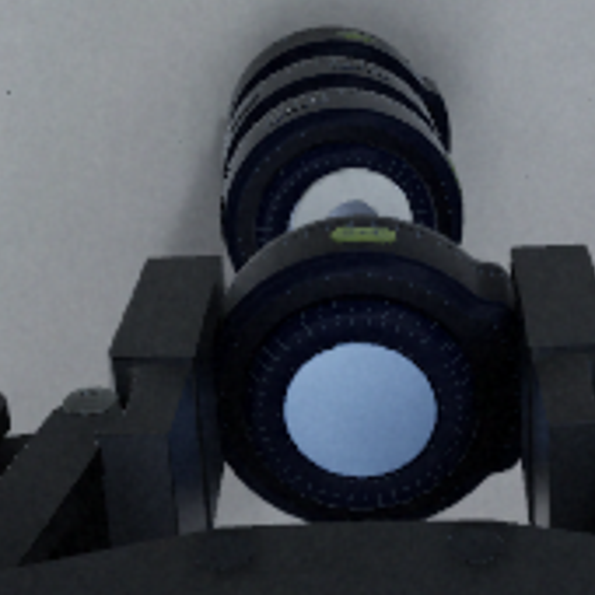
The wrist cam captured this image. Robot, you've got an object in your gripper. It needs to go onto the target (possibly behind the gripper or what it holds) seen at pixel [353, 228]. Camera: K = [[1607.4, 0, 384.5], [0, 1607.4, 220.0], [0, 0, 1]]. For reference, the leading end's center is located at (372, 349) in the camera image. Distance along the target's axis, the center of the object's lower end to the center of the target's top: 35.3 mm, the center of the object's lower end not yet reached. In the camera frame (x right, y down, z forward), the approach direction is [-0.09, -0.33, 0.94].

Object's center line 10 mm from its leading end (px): (370, 399)
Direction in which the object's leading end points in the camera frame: [0.01, -0.39, 0.92]
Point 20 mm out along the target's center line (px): (367, 291)
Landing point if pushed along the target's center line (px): (347, 227)
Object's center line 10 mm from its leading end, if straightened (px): (381, 394)
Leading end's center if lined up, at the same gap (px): (380, 350)

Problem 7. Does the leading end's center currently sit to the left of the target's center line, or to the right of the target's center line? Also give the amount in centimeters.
Left, 0.08 cm

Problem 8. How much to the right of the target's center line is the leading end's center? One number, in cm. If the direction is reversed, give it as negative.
-0.08

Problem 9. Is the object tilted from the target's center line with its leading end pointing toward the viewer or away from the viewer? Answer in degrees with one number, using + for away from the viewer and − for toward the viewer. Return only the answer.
-2

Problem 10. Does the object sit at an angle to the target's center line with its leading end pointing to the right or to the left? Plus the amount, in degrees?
Right, 6°

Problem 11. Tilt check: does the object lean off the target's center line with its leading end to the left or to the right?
Right
